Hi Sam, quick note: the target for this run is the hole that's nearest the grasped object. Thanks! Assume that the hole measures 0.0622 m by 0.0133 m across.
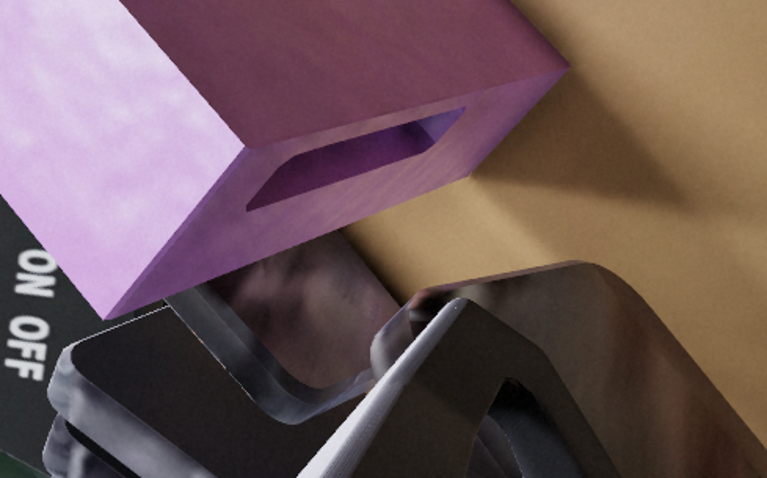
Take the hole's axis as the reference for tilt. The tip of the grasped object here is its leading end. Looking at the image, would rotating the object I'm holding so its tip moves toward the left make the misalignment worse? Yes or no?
No
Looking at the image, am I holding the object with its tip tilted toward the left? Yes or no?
No
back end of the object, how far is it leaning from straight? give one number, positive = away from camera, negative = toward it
-9°
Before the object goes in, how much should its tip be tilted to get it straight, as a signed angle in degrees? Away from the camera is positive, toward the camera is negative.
-9°
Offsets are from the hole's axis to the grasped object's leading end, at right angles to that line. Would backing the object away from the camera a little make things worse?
No
